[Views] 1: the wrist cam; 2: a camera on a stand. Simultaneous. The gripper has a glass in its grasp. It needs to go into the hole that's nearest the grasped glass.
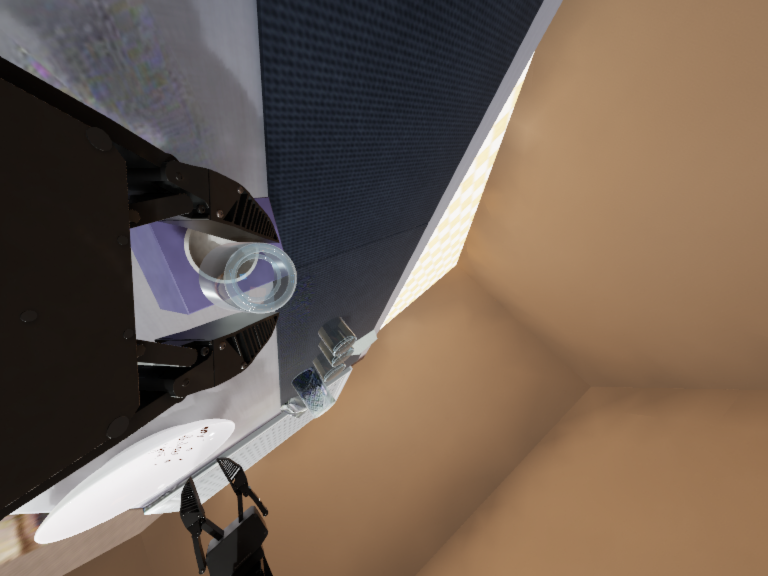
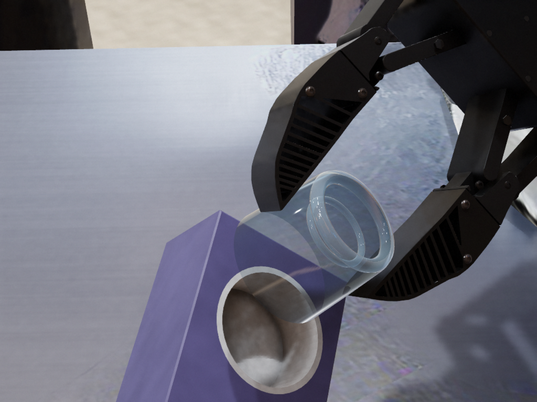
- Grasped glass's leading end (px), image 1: [240, 276]
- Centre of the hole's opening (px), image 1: [226, 248]
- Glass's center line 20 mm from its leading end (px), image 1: [250, 277]
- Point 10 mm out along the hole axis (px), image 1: [233, 247]
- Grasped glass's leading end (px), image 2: [280, 266]
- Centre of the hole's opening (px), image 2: [271, 328]
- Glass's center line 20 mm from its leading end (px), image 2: [314, 244]
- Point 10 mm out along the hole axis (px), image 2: [285, 323]
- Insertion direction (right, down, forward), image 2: [-0.58, 0.34, 0.74]
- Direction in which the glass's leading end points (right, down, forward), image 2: [-0.66, 0.47, 0.59]
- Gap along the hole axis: 28.3 mm
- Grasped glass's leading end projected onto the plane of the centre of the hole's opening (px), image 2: [242, 285]
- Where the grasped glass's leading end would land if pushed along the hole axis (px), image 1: [219, 276]
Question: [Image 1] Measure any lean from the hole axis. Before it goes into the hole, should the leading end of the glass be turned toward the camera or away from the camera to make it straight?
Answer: toward
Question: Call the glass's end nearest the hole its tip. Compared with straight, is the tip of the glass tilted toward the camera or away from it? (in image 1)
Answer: The tip is tilted 12° away from the camera.
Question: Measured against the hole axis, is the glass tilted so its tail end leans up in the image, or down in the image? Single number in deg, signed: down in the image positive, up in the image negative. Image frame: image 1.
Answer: -1
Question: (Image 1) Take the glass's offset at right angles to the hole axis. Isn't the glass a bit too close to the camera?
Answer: Yes
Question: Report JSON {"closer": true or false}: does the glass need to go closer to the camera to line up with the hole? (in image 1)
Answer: {"closer": false}
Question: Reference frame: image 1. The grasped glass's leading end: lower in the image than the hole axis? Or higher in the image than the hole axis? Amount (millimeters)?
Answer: 21.9 mm lower
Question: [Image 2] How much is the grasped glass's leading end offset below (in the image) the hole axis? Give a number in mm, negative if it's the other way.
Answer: -22.3
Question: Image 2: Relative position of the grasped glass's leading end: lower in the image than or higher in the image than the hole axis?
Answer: Higher
